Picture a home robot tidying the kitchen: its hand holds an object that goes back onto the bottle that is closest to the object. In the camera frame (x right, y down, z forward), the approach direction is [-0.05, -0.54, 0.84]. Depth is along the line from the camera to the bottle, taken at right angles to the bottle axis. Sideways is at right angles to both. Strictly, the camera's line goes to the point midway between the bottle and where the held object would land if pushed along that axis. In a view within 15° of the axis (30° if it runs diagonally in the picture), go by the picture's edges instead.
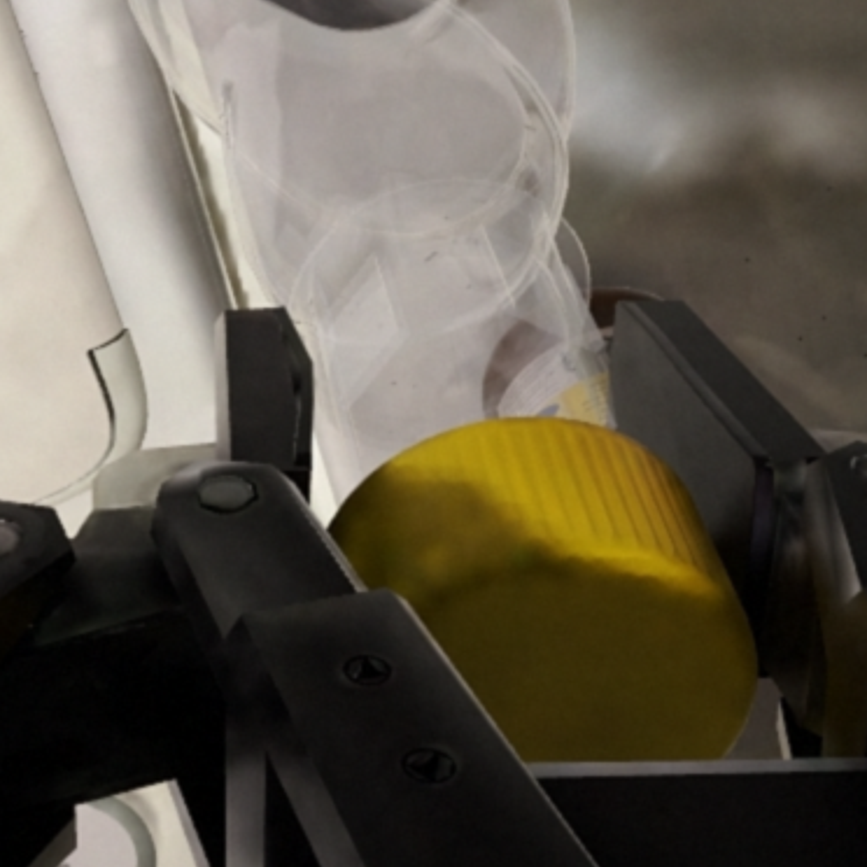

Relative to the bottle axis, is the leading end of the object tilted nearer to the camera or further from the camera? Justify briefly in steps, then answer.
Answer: If it were straight, the object would be seen about 49° from end-on
It's seen about 45° from end-on
Its tail end leans 49 - 45 = 4° nearer to the camera, so its leading end points further from the camera
=> Further
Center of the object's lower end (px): (506, 567)
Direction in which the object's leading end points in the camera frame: [-0.01, -0.48, 0.87]
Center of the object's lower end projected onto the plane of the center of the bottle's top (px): (458, 422)
